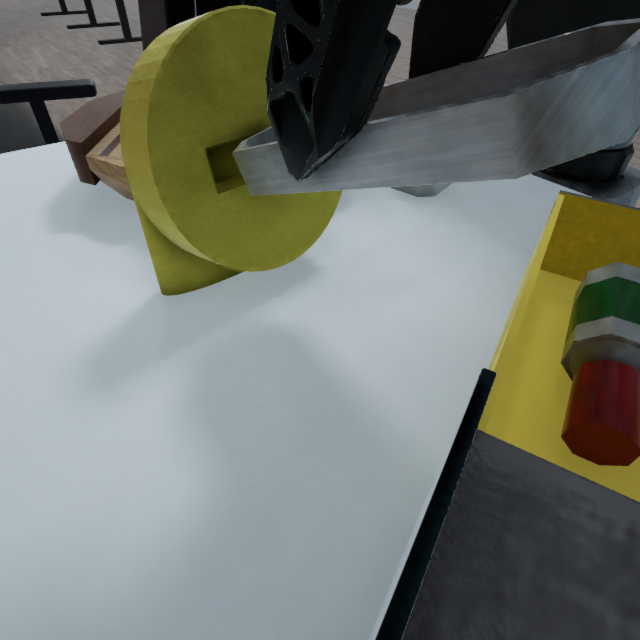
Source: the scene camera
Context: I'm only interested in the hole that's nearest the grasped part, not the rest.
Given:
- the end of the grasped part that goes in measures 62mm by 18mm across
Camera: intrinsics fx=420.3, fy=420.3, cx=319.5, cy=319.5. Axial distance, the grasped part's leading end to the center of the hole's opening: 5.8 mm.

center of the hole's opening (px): [267, 153]
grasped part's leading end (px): [271, 149]
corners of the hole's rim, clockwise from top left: [204, 148], [311, 116], [317, 157], [217, 194]
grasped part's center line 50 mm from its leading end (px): [349, 134]
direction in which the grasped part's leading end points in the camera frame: [-0.67, -0.18, 0.72]
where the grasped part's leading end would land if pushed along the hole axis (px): [264, 149]
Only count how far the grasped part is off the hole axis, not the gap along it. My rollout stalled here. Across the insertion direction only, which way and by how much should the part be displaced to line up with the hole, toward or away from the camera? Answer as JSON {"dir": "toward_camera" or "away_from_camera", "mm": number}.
{"dir": "away_from_camera", "mm": 1.9}
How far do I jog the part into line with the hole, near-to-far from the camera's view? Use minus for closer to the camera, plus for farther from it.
+1.9 mm
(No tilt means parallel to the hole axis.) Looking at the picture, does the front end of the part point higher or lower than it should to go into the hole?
lower
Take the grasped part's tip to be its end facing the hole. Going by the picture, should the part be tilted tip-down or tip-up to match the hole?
tip-up
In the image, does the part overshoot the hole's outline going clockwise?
No.
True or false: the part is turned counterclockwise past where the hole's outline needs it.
True
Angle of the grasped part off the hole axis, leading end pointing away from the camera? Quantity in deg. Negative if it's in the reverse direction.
1
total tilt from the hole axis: 7°
